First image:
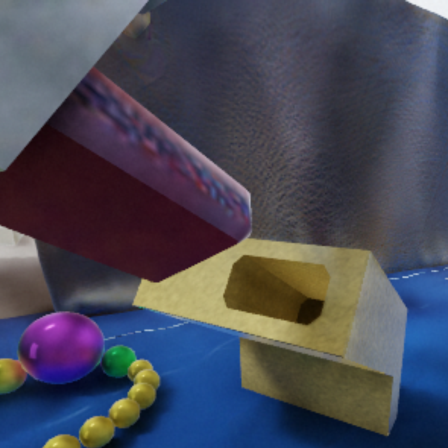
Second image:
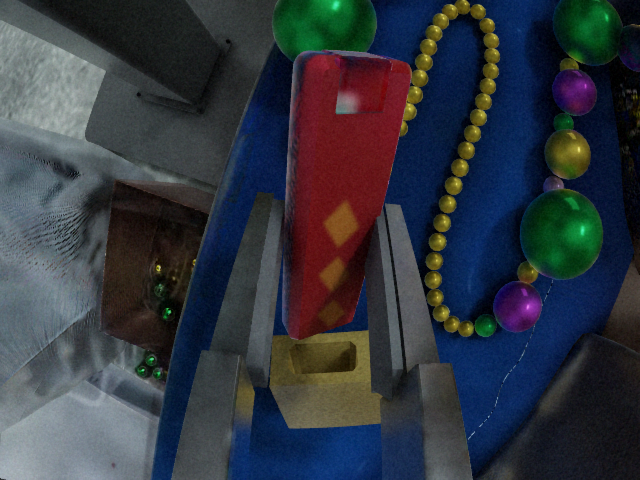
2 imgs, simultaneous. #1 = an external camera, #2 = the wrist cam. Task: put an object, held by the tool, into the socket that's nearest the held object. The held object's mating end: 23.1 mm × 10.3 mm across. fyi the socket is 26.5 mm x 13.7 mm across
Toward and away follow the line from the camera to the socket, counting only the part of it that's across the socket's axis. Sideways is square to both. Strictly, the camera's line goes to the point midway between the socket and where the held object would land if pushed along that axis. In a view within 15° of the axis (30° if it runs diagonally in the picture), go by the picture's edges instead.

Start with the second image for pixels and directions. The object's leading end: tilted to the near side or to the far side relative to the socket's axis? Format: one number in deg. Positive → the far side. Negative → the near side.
1
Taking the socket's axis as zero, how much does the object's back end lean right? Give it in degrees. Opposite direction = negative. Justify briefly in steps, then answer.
Leading end at (318, 322)
50 mm back along its center line: (338, 189)
If it were straight, that would be at (302, 188)
The difference has a component of 35.5 px right
At about 4.43 px/mm, that's 35.5 / 4.43 = 8.0 mm
Its back end leans asin(8.0 / 50) = 9° that way, so its leading end points left
Answer: 9
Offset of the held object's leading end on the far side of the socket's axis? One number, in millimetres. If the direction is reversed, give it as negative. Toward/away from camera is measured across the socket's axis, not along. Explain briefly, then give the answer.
The second image: leading end at (318, 322), socket at (322, 357)
The first image: leading end at (206, 242), socket at (273, 287)
Let g be the gap along the axis, d the offset away from the second image's camera, and s the offset to the right in the second image
s ≈ -0.2 mm
In the second image it looks 11.5 mm out along the axis: 0.51 g + 0.86 d = 11.5
In the first image it looks 13.5 mm out along the axis: 0.57 g - 0.31 d + 0.76 s = 13.5
Solving: g = 23.6 mm, d = -0.6 mm
Answer: -0.6
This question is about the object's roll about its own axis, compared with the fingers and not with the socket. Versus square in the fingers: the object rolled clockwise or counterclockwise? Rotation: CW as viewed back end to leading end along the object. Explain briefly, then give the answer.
Across its leading end, its midline runs from (286, 332) to (347, 312)
Square in the fingers, that would run from (284, 320) to (351, 324)
So it's rolled about 27° counterclockwise
Answer: counterclockwise
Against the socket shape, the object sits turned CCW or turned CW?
CCW
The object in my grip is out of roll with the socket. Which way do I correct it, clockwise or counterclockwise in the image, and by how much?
Clockwise, by 25°.
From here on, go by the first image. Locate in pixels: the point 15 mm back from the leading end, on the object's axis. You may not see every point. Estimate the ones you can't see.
(119, 195)
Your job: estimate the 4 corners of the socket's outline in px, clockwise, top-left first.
(236, 253), (333, 265), (317, 327), (219, 306)
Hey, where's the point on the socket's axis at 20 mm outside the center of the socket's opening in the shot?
(218, 254)
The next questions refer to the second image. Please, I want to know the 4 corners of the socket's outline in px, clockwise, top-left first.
(289, 344), (355, 340), (359, 370), (287, 374)
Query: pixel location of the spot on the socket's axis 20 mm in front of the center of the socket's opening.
(319, 327)
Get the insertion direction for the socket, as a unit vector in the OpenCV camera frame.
[0.07, 0.77, 0.63]
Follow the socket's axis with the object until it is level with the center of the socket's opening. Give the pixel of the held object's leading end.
(322, 358)
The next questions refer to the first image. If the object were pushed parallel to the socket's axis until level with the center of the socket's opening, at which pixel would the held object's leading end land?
(274, 284)
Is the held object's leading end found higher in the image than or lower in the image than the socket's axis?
higher
